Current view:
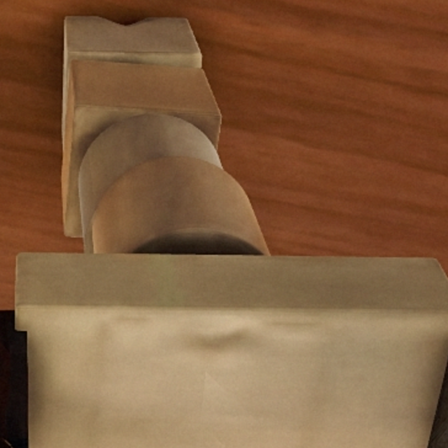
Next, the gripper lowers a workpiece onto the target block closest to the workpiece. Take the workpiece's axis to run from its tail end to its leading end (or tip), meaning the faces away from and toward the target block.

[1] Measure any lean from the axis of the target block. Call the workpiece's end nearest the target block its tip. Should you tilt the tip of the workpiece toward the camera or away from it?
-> away

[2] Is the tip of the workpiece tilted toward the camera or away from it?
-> toward

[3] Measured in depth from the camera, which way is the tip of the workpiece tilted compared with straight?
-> Toward the camera

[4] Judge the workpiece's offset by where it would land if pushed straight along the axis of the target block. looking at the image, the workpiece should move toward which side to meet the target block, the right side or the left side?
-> the left side

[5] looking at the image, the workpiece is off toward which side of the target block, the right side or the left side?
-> the right side

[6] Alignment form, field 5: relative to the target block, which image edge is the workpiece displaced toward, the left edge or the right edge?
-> Right edge
